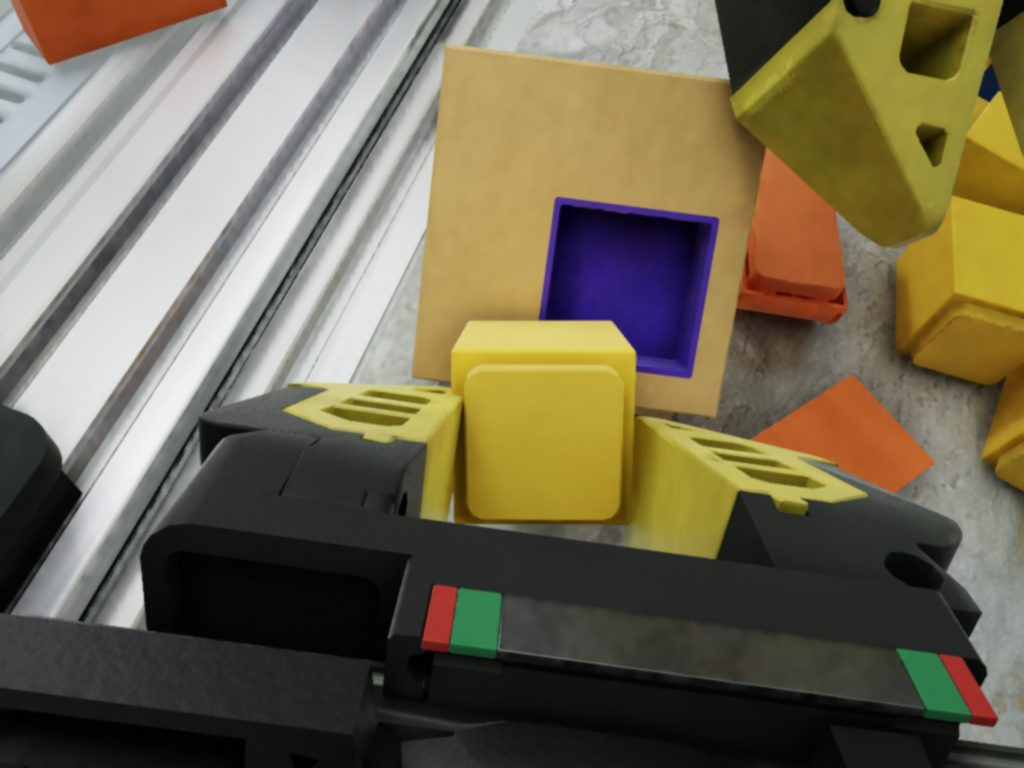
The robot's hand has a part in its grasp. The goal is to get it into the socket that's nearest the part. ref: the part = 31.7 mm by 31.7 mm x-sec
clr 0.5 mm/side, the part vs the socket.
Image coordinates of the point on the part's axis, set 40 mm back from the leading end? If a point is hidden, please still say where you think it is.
(543, 442)
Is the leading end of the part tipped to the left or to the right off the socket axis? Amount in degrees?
left, 1°
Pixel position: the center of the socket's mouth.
(624, 289)
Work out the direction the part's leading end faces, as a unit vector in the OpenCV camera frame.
[0.02, -0.21, 0.98]
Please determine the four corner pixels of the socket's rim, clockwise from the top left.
(560, 203), (712, 223), (686, 372), (540, 353)
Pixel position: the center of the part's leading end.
(540, 391)
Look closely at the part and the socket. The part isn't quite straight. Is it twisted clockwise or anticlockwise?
anticlockwise
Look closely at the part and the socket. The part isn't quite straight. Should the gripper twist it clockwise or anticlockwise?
clockwise
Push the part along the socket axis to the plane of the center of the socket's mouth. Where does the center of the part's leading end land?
(540, 389)
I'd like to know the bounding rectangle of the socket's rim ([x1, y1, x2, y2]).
[540, 203, 712, 372]
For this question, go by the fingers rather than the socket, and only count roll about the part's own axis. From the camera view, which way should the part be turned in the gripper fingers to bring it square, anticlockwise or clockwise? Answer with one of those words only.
clockwise
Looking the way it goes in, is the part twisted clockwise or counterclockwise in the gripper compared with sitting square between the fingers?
It's twisted counterclockwise in the gripper.
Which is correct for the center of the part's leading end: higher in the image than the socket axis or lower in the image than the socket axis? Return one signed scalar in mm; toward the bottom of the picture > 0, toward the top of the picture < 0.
22
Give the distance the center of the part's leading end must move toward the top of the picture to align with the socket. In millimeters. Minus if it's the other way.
22
